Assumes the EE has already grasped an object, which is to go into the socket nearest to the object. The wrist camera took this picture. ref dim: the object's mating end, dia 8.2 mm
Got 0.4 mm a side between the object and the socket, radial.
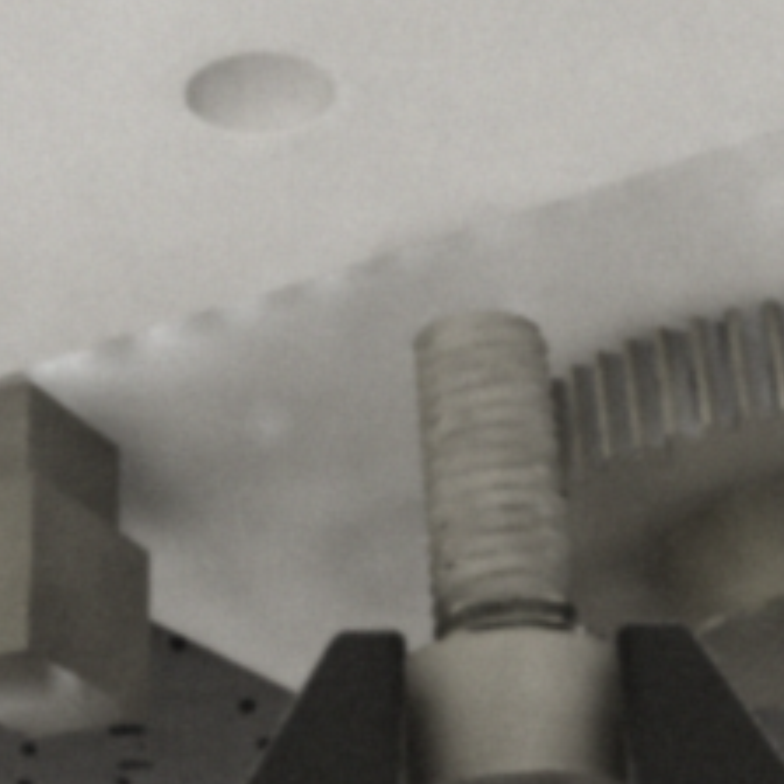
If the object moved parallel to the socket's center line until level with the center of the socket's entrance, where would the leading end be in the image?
(465, 166)
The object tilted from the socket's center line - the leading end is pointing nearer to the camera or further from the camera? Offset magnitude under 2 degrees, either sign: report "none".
none
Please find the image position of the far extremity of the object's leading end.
(478, 370)
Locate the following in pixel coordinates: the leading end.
(479, 340)
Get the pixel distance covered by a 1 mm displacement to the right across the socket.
16.4
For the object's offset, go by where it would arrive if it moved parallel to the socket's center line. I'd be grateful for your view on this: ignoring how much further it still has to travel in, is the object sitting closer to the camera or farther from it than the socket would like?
farther
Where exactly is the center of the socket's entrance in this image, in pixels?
(260, 97)
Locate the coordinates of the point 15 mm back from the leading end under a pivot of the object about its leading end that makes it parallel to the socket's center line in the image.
(498, 573)
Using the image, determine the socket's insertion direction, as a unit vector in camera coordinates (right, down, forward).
[-0.01, -0.86, 0.52]
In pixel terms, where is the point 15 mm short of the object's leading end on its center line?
(500, 573)
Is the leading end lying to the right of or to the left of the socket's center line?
Right
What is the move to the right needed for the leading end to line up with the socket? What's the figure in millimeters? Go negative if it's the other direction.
-12.5
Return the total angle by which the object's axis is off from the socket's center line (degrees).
0
